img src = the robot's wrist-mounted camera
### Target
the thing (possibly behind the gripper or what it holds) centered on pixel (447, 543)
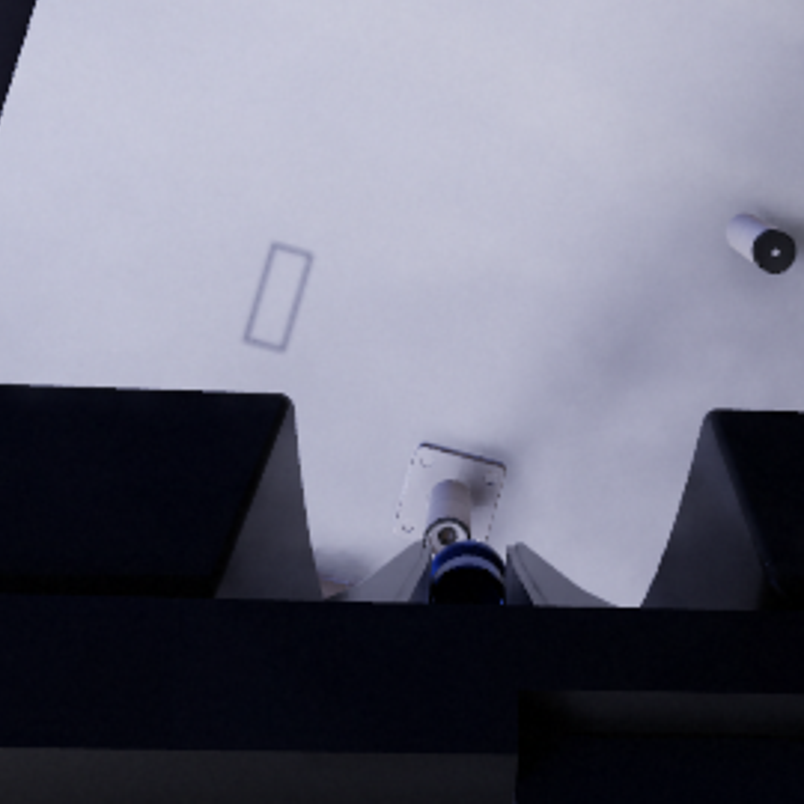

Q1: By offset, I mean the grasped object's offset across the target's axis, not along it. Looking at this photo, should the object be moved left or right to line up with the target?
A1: It should be moved left.

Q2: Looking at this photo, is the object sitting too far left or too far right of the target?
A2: It's sitting too far right.

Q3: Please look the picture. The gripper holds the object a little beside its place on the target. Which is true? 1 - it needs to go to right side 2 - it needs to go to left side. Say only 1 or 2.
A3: 2

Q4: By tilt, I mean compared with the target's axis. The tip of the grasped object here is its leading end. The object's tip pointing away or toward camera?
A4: away
